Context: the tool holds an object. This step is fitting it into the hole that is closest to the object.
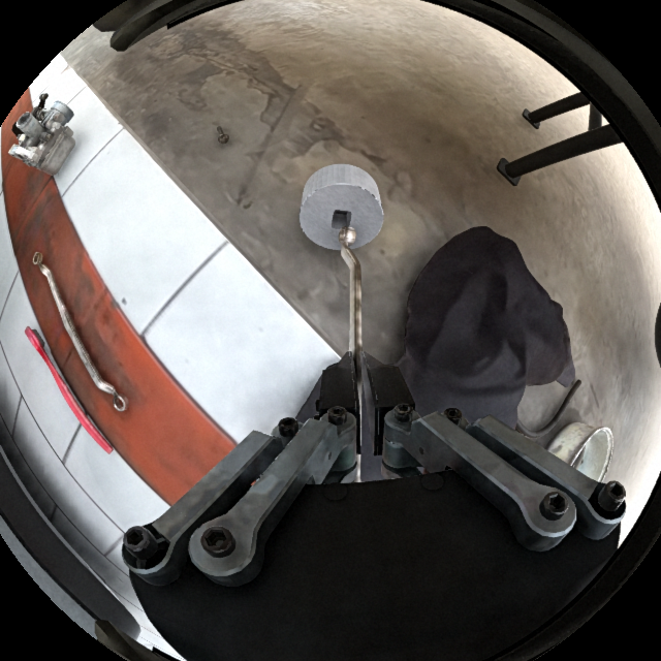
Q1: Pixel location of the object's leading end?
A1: (346, 228)

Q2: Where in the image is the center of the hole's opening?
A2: (341, 220)

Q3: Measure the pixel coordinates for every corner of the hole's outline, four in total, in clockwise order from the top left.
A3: (333, 209), (352, 211), (348, 230), (330, 228)

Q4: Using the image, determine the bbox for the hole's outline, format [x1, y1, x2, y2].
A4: [330, 209, 352, 230]

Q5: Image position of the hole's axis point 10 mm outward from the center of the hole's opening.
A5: (341, 229)

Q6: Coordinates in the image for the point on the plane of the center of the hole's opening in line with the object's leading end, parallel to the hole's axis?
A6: (346, 219)

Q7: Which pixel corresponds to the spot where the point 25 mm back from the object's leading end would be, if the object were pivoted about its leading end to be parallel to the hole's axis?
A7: (347, 256)

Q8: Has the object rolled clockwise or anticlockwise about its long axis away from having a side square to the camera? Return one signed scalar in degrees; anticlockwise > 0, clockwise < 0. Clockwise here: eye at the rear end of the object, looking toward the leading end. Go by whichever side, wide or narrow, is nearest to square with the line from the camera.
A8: -27

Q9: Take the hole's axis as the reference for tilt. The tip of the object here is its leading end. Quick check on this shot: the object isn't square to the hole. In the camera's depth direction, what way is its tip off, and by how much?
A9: Toward the camera, 16°

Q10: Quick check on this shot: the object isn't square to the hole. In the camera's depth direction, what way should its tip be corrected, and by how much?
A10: Away from the camera, 16°

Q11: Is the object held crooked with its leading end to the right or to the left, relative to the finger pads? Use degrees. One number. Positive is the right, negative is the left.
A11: 3

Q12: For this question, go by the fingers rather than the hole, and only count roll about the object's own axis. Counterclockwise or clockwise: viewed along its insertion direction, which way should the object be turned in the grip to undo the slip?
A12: It should be turned counterclockwise in the grip.

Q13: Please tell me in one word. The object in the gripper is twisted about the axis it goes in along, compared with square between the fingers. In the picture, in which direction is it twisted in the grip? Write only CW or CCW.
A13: CW
